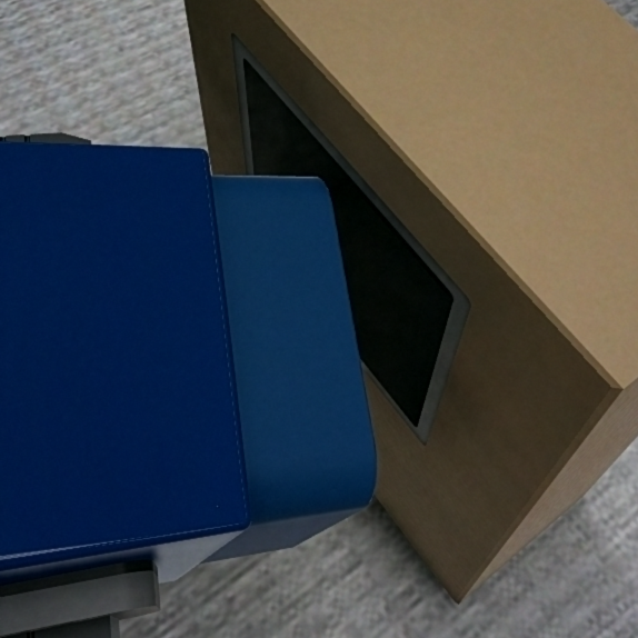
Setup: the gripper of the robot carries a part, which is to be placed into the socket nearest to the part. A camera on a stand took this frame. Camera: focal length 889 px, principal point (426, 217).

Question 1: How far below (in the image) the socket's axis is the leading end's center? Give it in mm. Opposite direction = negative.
16
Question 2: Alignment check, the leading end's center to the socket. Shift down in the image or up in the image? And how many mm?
16 mm up
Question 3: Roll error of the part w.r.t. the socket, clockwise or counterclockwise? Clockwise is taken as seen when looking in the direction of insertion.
Clockwise
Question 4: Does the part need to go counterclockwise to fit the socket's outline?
Yes
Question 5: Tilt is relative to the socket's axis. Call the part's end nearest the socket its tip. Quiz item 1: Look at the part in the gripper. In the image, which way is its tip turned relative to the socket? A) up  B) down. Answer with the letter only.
B
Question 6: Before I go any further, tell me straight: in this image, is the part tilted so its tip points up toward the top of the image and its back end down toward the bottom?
No
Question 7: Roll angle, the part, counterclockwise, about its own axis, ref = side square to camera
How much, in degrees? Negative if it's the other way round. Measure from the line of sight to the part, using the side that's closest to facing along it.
16
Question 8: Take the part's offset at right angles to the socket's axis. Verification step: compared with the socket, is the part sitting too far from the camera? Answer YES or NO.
NO
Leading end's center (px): (303, 370)
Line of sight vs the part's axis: 72°
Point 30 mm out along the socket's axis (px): (210, 334)
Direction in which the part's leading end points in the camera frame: [0.90, 0.00, 0.44]
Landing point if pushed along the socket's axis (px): (382, 318)
